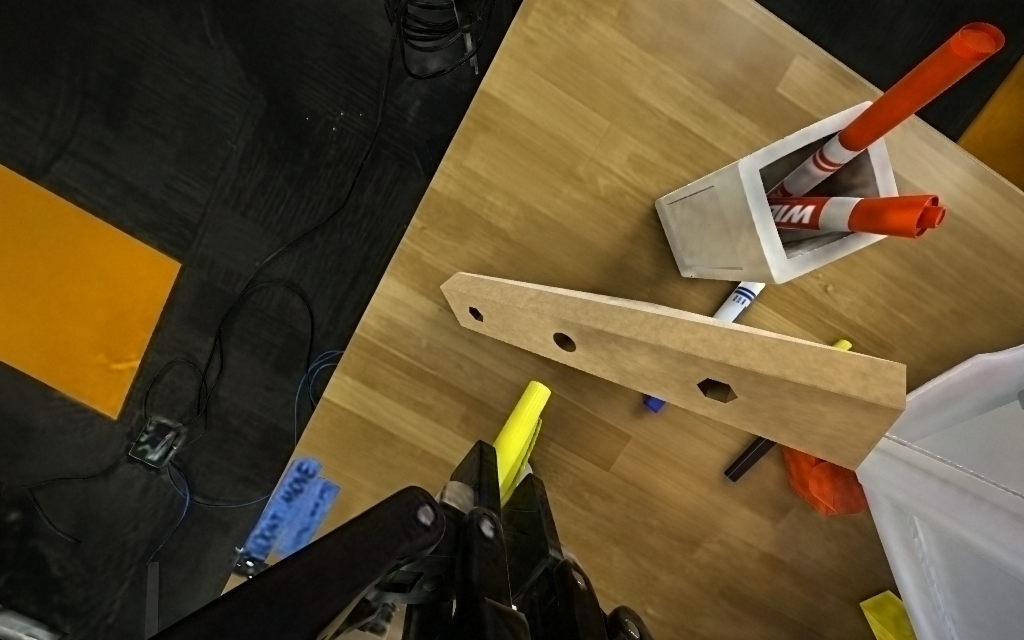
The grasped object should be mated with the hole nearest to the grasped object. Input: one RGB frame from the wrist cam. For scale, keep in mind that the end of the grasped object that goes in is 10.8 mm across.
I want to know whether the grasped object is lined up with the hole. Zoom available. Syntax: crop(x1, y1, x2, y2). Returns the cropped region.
crop(460, 290, 660, 490)
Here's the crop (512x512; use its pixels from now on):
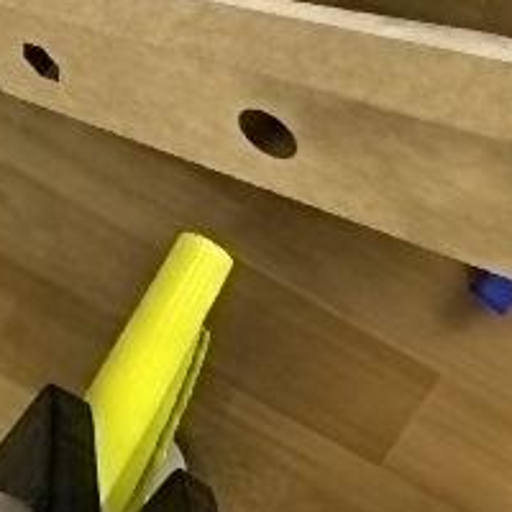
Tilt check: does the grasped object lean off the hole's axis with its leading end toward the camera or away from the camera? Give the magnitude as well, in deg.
6° toward
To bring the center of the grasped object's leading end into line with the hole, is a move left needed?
Yes
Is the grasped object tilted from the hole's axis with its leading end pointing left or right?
Left
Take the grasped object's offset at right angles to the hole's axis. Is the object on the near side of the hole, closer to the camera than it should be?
Yes
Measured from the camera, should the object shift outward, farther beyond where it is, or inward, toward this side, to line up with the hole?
Outward
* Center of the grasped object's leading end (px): (207, 248)
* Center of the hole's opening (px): (267, 134)
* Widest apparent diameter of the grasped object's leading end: 60 px
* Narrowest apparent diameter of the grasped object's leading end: 17 px
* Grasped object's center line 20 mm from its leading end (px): (152, 347)
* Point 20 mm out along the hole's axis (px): (213, 203)
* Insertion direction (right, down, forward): [0.60, -0.64, 0.48]
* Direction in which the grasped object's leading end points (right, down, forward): [0.51, -0.76, 0.41]
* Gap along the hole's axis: 31.0 mm
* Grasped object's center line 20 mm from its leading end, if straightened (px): (141, 336)
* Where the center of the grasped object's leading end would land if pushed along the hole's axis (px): (294, 133)
